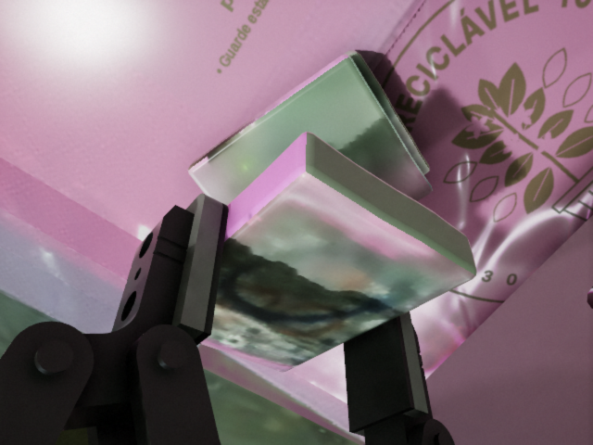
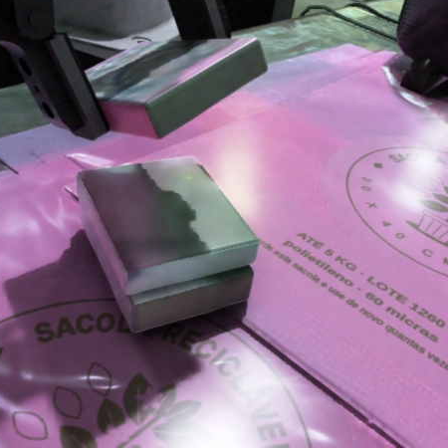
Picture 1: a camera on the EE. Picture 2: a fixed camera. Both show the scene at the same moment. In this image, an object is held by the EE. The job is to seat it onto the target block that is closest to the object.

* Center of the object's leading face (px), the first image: (293, 260)
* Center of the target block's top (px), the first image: (310, 181)
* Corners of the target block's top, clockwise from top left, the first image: (183, 170), (347, 52), (434, 192), (279, 288)
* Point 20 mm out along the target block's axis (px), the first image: (311, 199)
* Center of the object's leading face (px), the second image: (156, 98)
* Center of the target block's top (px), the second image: (166, 203)
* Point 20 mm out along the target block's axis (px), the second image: (169, 166)
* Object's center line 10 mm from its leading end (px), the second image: (146, 75)
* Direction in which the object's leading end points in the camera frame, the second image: [0.28, 0.81, 0.51]
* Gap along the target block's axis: 46.9 mm
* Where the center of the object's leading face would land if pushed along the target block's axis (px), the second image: (150, 192)
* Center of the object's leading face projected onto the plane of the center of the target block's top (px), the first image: (294, 203)
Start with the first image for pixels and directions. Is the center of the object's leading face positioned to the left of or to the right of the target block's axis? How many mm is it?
Left, 6.1 mm
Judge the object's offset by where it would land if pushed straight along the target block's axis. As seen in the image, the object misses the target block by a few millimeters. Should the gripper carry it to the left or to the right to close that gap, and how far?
To the right, 6.1 mm
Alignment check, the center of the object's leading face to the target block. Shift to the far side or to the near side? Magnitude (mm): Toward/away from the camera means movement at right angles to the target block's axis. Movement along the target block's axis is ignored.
Near side, 8.6 mm
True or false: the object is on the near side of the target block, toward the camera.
False
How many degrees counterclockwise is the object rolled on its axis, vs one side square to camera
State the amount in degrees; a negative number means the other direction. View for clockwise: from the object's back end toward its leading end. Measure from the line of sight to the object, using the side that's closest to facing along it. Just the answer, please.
-36
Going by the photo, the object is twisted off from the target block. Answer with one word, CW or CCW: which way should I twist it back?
CW
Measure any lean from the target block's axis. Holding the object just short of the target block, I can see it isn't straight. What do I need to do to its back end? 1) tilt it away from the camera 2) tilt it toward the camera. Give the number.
2
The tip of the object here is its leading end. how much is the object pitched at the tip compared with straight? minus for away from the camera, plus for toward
+28°
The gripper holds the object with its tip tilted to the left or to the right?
The tip is tilted to the right.
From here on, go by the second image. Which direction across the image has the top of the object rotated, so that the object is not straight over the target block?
Left
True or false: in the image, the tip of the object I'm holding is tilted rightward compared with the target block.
True
